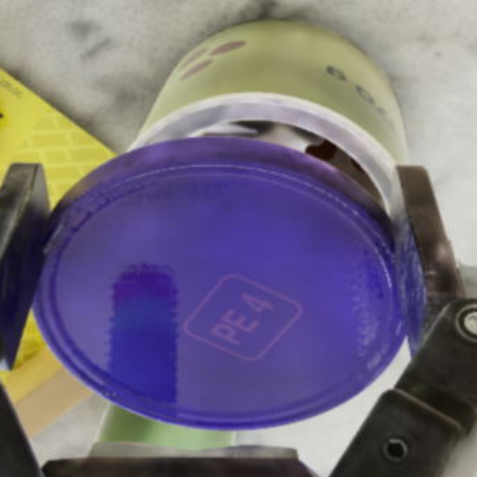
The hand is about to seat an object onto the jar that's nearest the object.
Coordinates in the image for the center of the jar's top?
[257, 248]

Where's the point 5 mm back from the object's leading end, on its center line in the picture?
[219, 301]

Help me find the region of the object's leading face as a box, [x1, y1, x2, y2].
[36, 134, 408, 405]

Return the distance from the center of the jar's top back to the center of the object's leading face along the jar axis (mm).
22.9

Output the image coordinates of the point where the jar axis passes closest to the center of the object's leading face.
[247, 305]

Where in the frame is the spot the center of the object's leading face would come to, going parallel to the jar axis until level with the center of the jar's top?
[234, 229]

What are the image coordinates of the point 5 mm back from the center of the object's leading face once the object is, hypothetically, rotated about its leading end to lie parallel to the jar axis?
[217, 298]

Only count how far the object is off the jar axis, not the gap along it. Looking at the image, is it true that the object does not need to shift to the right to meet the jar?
No

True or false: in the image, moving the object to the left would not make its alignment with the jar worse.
False

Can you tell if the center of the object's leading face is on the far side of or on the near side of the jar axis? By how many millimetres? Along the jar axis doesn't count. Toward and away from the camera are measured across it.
4.1 mm to the near side

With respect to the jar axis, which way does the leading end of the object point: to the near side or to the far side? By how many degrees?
10 degrees to the near side

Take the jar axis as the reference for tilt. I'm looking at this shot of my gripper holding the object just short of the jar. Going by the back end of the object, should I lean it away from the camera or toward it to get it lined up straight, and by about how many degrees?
Toward the camera, 10°

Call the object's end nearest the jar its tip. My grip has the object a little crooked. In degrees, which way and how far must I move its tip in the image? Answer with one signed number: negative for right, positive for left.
-7°

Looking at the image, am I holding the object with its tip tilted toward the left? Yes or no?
Yes

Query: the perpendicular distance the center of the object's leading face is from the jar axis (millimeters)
8.2
